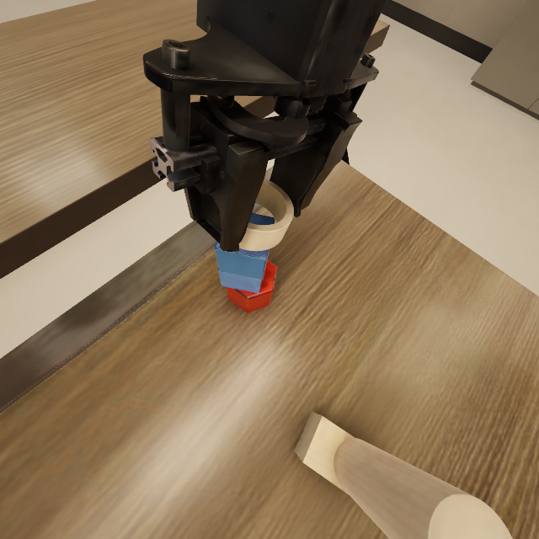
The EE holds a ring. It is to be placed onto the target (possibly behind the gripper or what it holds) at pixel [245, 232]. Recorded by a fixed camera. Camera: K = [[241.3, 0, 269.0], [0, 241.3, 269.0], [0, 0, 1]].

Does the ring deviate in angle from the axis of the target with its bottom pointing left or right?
left
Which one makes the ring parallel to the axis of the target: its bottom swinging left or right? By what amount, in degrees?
right, 11°
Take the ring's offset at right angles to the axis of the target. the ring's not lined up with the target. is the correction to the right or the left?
to the left
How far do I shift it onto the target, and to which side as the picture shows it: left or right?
2 mm to the left
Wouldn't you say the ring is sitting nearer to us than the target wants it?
No
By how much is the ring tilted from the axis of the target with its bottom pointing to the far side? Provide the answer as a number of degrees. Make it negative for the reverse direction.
-9
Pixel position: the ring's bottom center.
(249, 221)
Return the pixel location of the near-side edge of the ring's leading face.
(249, 251)
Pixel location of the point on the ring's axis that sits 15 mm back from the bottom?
(255, 200)
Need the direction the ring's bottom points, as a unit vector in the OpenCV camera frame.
[-0.29, 0.54, 0.79]
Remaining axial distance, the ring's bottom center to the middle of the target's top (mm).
8 mm
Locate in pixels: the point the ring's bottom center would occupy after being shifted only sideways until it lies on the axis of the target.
(246, 224)
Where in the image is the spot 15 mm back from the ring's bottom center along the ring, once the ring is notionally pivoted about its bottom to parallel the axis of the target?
(249, 203)
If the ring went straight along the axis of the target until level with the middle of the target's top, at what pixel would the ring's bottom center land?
(248, 229)
